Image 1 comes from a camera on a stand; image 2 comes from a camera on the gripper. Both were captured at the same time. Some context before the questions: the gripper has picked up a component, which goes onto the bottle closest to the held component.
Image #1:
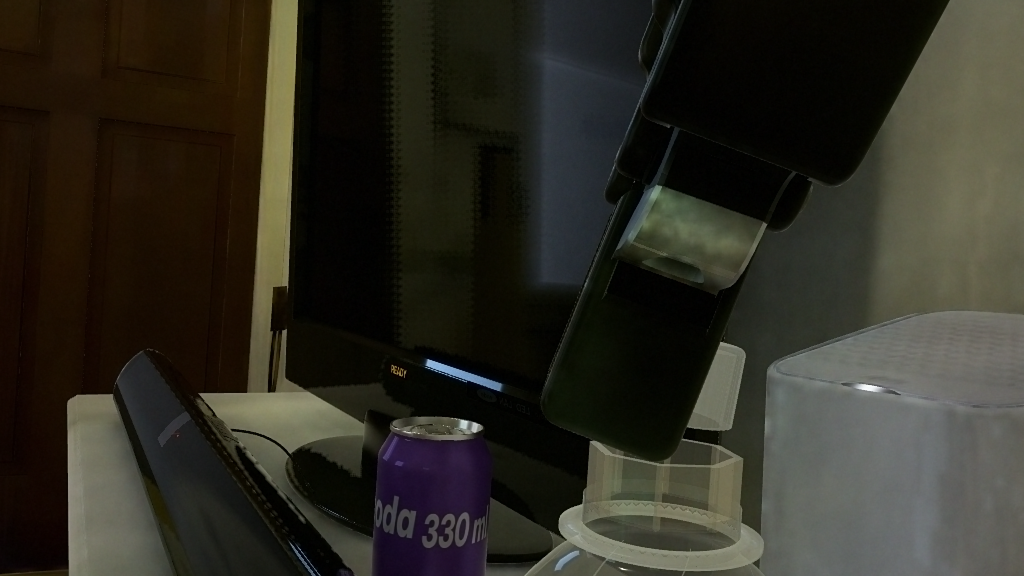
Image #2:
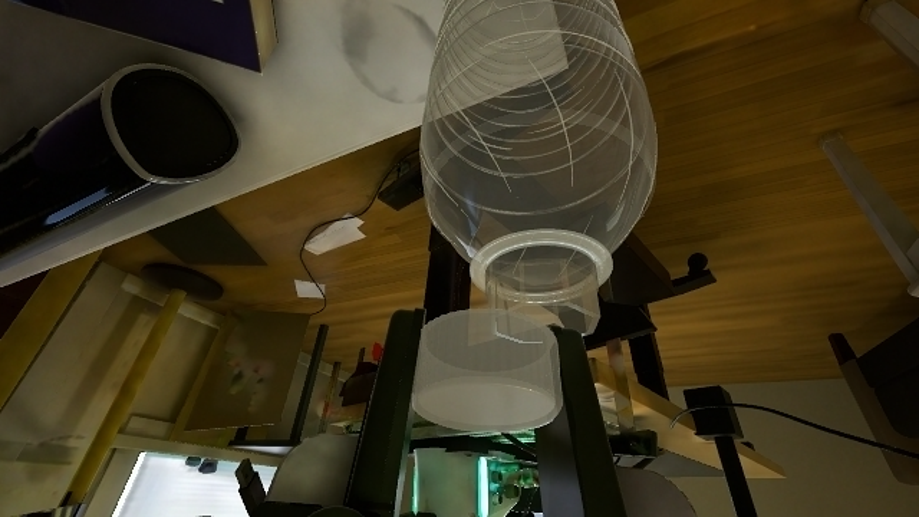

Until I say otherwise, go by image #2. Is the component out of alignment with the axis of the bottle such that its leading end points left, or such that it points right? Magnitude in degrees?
Left, 1°

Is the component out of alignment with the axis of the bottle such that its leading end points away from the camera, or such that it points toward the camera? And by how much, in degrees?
Away, 8°

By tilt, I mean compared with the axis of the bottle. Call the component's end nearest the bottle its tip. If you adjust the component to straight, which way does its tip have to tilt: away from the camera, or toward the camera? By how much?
Toward the camera, 8 degrees

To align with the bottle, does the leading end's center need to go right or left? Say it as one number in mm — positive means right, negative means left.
11.9

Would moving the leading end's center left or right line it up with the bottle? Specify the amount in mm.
Right, 11.9 mm
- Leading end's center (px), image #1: x=645, y=407
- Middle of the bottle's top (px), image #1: x=665, y=449
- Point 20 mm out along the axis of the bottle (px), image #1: x=674, y=324
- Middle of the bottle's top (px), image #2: x=542, y=325
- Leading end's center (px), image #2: x=486, y=345
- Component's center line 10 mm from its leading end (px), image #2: x=485, y=393
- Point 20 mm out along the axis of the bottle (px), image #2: x=549, y=427
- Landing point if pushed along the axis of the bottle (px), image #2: x=486, y=324
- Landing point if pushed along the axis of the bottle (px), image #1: x=644, y=434

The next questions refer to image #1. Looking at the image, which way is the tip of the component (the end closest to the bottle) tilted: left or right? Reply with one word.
left

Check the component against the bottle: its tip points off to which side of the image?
Left
